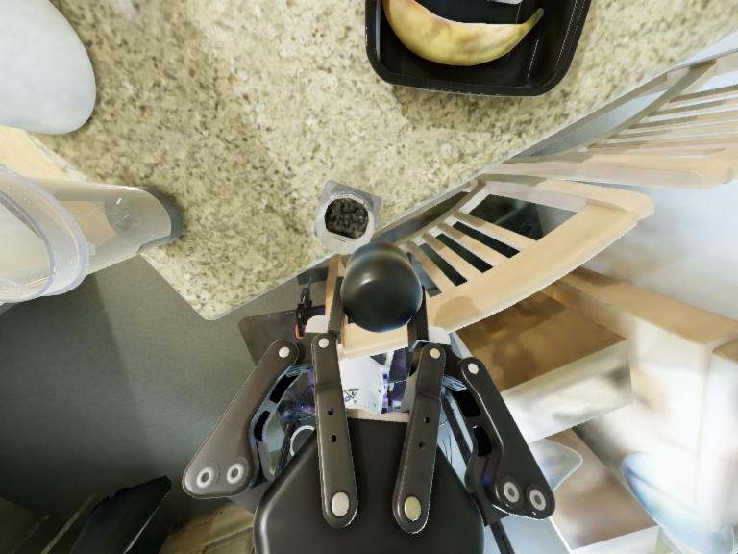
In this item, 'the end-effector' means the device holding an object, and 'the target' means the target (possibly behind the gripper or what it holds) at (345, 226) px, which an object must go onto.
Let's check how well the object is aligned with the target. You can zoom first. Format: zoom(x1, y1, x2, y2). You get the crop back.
zoom(280, 140, 500, 360)
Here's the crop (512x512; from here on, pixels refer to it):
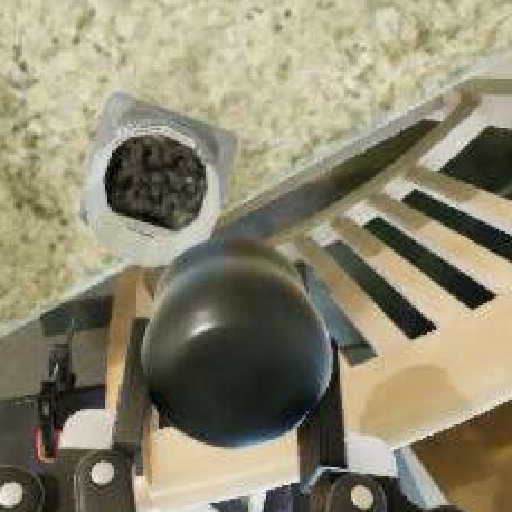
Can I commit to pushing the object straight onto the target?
No. Swing the object's rear end 2° to the right and 9° toward the top of the picture, pivoting on its leading end. Move the object 23 mm to the left and 31 mm toward the top of the picture. Then guide it straight on.
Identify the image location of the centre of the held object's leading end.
[229, 307]
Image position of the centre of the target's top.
[152, 201]
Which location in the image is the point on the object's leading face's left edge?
[154, 307]
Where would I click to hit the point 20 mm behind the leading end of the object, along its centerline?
[233, 343]
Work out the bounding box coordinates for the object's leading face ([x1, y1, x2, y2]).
[154, 236, 305, 369]
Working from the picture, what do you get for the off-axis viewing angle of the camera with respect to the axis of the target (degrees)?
9°
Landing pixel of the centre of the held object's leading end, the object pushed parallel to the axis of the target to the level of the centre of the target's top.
[227, 299]
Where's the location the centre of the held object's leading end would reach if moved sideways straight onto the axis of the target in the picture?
[151, 204]
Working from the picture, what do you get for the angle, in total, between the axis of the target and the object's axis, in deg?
10°
